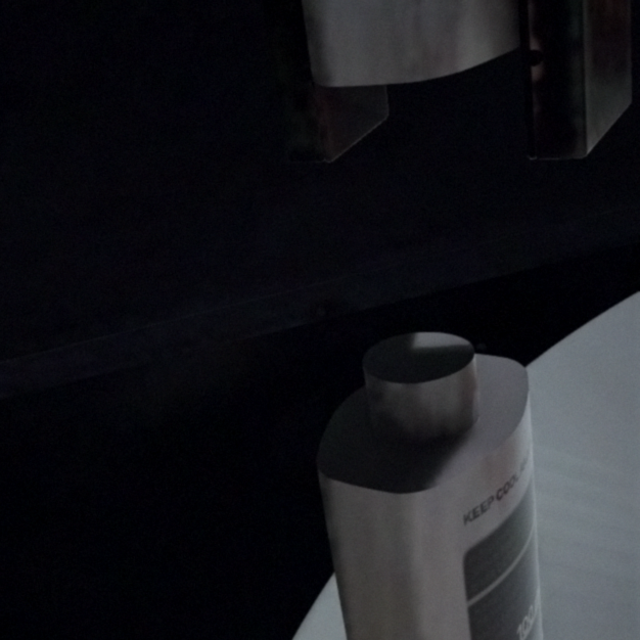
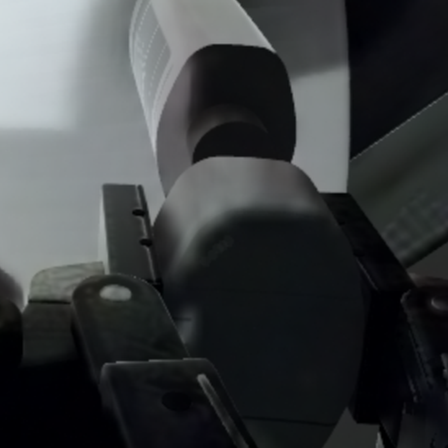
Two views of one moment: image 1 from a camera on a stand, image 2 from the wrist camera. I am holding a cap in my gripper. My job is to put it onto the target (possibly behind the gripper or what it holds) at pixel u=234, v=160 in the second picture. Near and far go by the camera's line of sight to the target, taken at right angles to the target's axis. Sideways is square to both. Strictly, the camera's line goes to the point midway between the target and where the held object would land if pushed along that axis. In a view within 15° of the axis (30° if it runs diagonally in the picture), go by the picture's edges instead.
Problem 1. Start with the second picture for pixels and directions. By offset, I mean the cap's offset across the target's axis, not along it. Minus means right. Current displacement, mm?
8.7 mm

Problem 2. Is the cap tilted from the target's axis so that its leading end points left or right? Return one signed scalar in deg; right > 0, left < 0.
0

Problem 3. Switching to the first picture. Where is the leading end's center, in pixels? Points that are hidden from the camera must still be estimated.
[446, 34]

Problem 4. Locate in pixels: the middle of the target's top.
[417, 355]

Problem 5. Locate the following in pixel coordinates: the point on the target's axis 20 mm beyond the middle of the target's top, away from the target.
[405, 244]

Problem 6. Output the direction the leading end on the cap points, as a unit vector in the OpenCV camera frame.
[0.24, 0.86, 0.46]

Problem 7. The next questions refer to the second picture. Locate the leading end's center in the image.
[232, 285]

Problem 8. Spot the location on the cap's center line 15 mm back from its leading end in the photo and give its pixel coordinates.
[249, 335]

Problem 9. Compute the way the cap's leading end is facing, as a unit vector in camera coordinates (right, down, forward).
[0.04, -0.31, 0.95]

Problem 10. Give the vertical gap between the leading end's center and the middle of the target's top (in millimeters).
51.3 mm

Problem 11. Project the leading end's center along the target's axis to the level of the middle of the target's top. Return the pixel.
[192, 165]

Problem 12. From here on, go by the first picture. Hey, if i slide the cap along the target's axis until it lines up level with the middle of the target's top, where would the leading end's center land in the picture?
[473, 357]

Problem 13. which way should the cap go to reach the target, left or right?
left

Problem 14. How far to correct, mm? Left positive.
8.6 mm

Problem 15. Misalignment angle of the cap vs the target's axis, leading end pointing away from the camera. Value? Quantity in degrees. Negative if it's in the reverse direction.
0

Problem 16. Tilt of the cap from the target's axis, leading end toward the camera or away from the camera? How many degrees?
0°
